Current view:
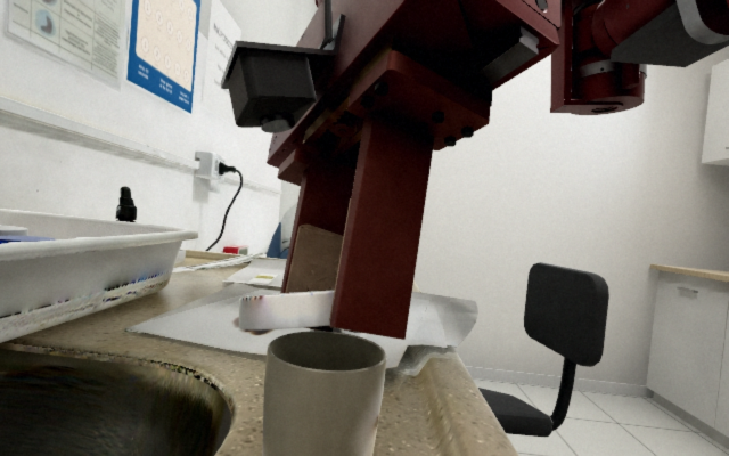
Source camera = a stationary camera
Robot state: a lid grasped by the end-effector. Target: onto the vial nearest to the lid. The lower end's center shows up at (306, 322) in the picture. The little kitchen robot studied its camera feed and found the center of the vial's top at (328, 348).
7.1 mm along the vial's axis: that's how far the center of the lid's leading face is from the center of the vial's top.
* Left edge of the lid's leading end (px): (240, 327)
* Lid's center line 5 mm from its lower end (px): (305, 307)
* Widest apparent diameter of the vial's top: 119 px
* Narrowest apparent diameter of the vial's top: 40 px
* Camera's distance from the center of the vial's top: 13.5 cm
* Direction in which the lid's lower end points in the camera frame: [0.06, 0.98, -0.17]
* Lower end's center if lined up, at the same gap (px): (330, 326)
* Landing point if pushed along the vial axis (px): (304, 344)

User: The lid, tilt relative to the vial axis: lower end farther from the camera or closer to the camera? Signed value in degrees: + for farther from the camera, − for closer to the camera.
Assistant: -12

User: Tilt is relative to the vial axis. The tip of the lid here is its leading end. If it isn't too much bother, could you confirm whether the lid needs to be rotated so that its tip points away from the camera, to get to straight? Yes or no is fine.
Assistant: Yes

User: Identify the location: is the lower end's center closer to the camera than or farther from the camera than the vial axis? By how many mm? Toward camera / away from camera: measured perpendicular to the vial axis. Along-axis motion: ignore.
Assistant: 2.5 mm farther

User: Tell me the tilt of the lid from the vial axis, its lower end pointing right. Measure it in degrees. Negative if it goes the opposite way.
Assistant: 8

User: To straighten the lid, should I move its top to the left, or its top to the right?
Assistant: Top to the right
